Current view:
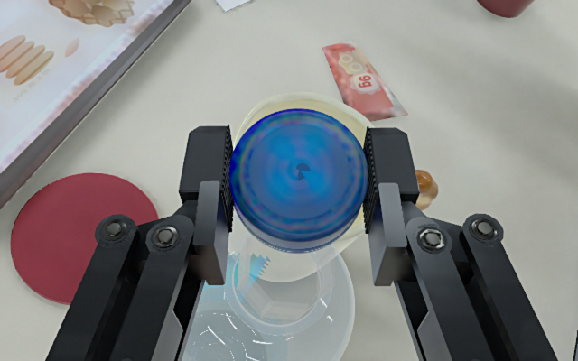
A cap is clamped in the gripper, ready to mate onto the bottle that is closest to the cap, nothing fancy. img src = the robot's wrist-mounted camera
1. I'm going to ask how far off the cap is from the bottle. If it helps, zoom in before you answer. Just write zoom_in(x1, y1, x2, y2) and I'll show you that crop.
zoom_in(110, 41, 430, 361)
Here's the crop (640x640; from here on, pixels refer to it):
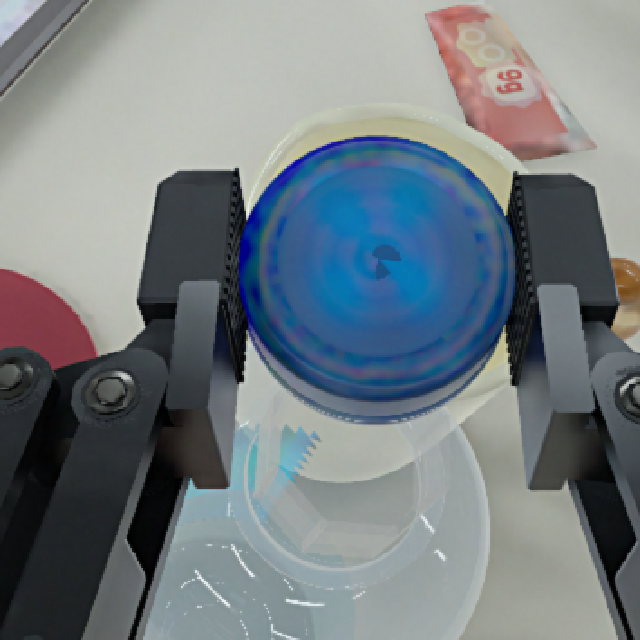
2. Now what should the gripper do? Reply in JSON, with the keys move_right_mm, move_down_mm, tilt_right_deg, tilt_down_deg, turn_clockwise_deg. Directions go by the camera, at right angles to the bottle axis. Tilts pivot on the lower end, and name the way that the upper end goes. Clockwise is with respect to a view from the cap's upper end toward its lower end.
{"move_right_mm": 2.1, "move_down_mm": 13.3, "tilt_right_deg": 12, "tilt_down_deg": -10, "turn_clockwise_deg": 0}
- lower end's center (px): (373, 301)
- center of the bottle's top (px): (362, 441)
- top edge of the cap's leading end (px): (373, 184)
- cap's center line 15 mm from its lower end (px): (377, 264)
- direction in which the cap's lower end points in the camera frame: [-0.01, 0.29, 0.96]
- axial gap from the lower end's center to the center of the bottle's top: 15.1 mm
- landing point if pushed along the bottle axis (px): (347, 348)
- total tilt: 16°
